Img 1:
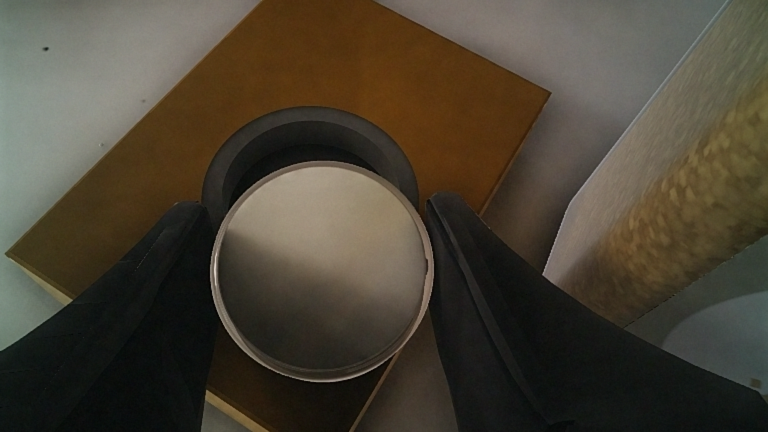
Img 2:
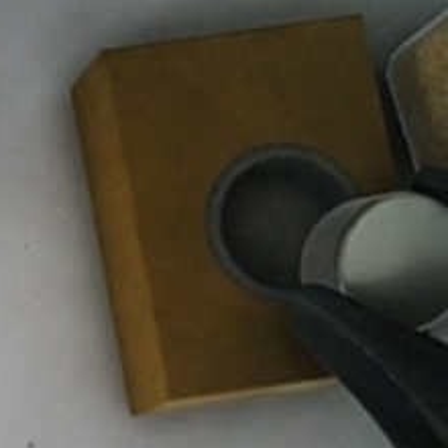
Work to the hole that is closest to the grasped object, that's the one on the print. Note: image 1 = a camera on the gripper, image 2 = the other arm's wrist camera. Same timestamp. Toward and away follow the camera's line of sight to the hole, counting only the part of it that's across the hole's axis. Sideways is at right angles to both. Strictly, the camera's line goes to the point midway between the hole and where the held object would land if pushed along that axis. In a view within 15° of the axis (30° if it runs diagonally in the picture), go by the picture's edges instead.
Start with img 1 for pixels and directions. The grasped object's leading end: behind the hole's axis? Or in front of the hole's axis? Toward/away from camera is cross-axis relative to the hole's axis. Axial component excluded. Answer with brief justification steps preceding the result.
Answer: Img 1: leading end at (325, 279), hole at (312, 193)
Img 2: leading end at (365, 269), hole at (287, 223)
Let g be the gap along the axis, d the offset away from img 1's camera, and s the offset to the right in img 1
s ≈ 2.9 mm
In img 1 it looks -17.2 mm out along the axis: 0.48 g + 0.87 d - 0.02 s = -17.2
In img 2 it looks 9.6 mm out along the axis: 0.51 g - 0.15 d + 0.84 s = 9.6
Solving: g = 7.1 mm, d = -23.6 mm
Answer: in front
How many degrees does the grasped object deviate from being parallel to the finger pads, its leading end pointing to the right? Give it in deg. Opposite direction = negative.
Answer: 0
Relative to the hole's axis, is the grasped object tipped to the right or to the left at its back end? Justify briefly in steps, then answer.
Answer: Leading end at (325, 279)
10 mm back along its center line: (324, 270)
If it were straight, that would be at (326, 260)
The difference has a component of 2.3 px to the left
At about 5.48 px/mm, that's 2.3 / 5.48 = 0.4 mm
Its back end leans asin(0.4 / 10) = 2° that way, so its leading end points to the right
Answer: left
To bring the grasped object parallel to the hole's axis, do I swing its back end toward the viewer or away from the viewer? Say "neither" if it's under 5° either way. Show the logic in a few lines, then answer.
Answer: If it were straight, the grasped object would be seen about 21° from end-on
It's seen about 10° from end-on
Its back end leans 21 - 10 = 11° toward the viewer, so its leading end points away from the viewer
Answer: away
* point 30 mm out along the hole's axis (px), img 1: (311, 113)
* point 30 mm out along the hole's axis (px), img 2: (343, 189)
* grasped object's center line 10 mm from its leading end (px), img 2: (388, 265)
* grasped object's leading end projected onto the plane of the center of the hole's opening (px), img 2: (351, 275)
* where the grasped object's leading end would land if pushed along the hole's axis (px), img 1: (325, 291)
